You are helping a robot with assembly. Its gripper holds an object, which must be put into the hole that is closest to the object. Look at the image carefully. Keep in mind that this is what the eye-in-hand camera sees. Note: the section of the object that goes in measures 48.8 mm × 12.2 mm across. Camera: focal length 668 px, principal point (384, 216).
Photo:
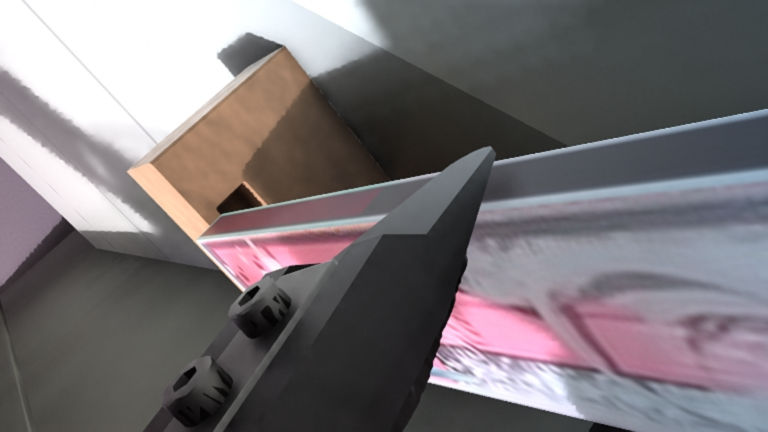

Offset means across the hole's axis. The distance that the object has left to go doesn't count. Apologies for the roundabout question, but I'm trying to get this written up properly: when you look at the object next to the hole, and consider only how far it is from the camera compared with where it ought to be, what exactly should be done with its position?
Move it farther from the camera
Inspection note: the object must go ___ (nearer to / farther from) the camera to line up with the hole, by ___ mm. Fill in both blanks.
Farther from, 7.2 mm
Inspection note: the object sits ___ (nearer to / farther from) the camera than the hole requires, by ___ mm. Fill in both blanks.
Nearer to, 7.2 mm
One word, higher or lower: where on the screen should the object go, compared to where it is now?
higher
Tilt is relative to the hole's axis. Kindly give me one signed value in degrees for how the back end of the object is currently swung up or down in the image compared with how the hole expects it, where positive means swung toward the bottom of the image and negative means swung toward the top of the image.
-3°
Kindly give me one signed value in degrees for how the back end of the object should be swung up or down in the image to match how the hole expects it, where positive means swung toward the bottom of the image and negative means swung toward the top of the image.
+3°
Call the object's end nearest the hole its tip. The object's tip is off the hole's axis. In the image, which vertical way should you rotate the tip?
Up
